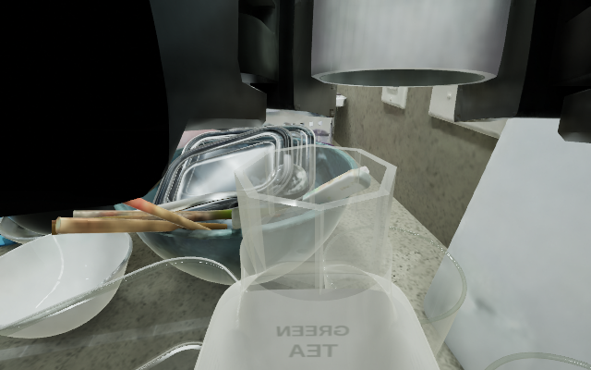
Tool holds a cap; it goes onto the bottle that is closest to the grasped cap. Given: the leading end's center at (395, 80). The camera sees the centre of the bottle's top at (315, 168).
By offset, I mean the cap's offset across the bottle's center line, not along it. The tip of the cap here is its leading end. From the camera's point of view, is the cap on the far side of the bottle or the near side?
The far side

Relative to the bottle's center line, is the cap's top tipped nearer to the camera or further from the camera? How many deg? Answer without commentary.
12° further

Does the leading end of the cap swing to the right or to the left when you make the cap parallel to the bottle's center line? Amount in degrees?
1° right

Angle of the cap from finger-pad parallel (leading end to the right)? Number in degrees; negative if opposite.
0

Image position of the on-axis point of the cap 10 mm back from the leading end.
(402, 17)

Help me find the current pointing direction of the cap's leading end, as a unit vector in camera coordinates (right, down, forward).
[-0.03, 0.97, 0.25]

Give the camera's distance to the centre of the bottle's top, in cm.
4.4 cm

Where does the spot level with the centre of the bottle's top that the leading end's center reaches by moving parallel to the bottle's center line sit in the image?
(388, 141)

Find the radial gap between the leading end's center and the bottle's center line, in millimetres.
19.9
